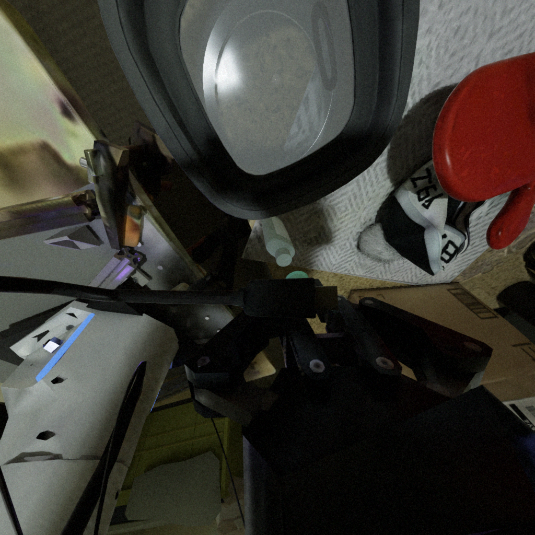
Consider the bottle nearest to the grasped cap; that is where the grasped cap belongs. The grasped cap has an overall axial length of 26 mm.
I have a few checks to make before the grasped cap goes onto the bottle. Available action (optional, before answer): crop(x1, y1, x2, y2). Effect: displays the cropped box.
crop(250, 200, 350, 300)
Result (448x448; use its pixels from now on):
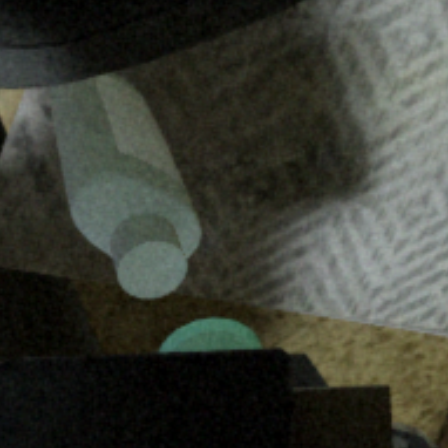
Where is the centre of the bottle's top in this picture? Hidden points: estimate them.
[152, 270]
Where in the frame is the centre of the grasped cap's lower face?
[208, 358]
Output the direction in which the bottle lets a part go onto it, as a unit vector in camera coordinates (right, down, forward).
[-0.11, -0.61, 0.79]
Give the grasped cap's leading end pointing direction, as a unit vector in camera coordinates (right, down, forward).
[-0.05, -0.62, 0.79]
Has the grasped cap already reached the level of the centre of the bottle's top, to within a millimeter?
No
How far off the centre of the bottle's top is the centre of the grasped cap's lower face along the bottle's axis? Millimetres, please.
37 mm
